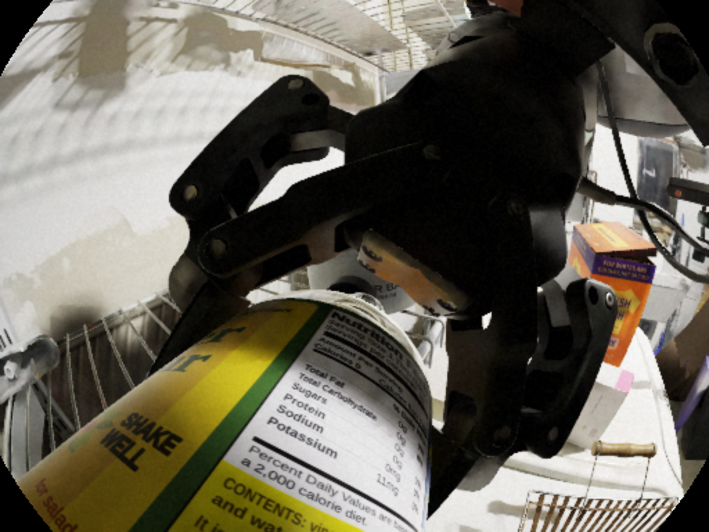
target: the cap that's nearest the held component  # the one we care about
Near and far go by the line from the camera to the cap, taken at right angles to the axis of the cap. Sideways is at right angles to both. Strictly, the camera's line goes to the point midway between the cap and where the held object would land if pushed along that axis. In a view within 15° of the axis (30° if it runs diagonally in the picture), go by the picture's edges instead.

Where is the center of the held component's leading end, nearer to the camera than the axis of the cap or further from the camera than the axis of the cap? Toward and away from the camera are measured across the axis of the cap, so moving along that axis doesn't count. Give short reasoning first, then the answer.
Leading end at [361, 314], cap at [347, 308]
Gap along the axis ≈ 4.8 mm
Pushed straight in, it lands at [363, 310]
Its miss has a component of 6.4 px nearer to the camera
Scale that way ≈ 1.56 px/mm
Offset = 6.4 / 1.56 = 4.1 mm
Final answer: nearer

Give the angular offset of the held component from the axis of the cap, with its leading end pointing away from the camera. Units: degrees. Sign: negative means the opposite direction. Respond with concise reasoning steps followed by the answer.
If it were straight, the held component would be seen about 35° from end-on
It's seen about 27° from end-on
Its back end leans 35 - 27 = 8° nearer to the camera, so its leading end points further from the camera
Final answer: 8

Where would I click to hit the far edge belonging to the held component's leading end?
[350, 332]

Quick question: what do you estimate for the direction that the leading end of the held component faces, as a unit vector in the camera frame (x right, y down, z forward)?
[0.24, -0.25, 0.94]

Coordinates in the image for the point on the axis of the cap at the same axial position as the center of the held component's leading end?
[344, 312]

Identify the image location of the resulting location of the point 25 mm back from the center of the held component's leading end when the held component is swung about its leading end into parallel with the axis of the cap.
[346, 343]

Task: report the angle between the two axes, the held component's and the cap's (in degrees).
7
